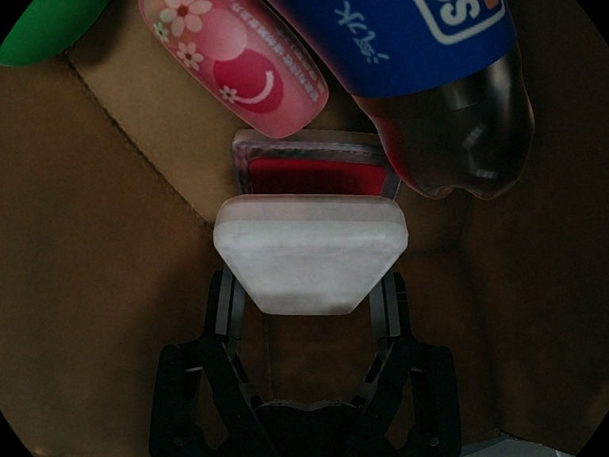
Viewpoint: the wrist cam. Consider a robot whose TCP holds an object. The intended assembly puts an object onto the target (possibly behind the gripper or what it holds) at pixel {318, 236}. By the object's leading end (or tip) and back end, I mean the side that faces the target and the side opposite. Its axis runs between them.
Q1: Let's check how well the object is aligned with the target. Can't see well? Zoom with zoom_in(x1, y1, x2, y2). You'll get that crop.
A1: zoom_in(200, 20, 560, 380)
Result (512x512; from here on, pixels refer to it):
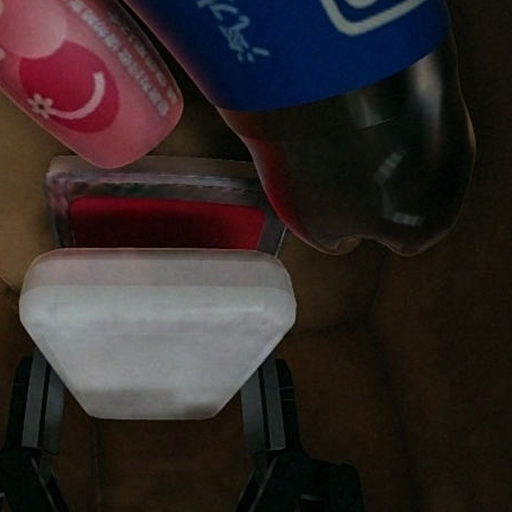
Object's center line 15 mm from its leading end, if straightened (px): x=153, y=373
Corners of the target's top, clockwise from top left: x=39, y=179, x=314, y=189, x=233, y=371, x=89, y=370
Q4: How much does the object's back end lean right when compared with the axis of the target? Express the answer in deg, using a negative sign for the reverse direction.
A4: 0
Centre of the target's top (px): x=169, y=307
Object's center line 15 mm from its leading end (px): x=153, y=375
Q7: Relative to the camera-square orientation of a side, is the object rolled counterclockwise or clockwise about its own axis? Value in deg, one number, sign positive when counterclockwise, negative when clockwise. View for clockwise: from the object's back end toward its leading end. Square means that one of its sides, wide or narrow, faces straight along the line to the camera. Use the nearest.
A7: -1
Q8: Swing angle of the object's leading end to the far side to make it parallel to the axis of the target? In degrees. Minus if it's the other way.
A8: +6
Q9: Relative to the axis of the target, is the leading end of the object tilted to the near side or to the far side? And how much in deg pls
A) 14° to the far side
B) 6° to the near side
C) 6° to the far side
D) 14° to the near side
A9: B
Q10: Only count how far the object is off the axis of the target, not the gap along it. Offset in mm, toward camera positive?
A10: 12.3 mm
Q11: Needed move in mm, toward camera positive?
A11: -12.3 mm
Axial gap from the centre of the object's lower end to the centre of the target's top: 21.8 mm
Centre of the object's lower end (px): x=153, y=336
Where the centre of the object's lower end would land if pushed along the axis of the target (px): x=153, y=289
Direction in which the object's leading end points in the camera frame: [0.01, -0.85, 0.52]
